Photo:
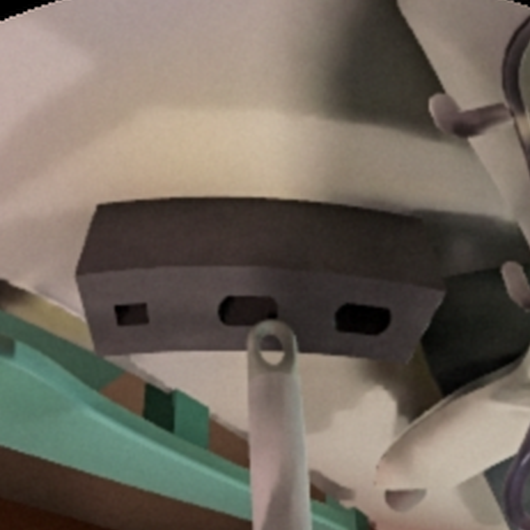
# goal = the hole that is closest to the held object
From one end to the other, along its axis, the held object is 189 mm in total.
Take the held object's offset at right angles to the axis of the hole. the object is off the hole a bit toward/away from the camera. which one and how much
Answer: away, 3.5 mm
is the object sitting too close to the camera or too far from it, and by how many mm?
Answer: too far from the camera, 3.5 mm
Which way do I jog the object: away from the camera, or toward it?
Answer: toward
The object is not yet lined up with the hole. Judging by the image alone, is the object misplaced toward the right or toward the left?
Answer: Toward the right
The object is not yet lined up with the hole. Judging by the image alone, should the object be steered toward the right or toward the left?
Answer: Toward the left
